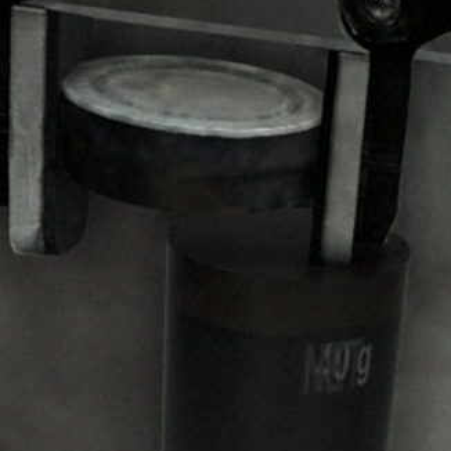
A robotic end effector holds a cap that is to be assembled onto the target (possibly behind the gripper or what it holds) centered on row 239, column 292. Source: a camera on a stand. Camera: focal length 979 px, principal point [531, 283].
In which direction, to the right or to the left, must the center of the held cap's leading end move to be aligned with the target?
right
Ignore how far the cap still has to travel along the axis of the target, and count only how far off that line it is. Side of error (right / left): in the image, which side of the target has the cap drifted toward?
Left
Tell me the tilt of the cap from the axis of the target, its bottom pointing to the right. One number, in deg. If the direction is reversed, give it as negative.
-1
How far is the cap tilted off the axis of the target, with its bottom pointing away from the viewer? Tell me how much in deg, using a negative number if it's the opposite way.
5
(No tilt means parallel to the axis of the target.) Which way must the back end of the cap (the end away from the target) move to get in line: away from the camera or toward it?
Away from the camera
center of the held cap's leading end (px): [198, 166]
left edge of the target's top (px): [166, 231]
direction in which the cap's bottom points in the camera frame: [-0.18, 0.90, 0.40]
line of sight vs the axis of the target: 72°
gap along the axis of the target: 11.1 mm
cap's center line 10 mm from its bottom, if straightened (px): [200, 105]
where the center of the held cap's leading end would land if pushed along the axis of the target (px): [195, 231]
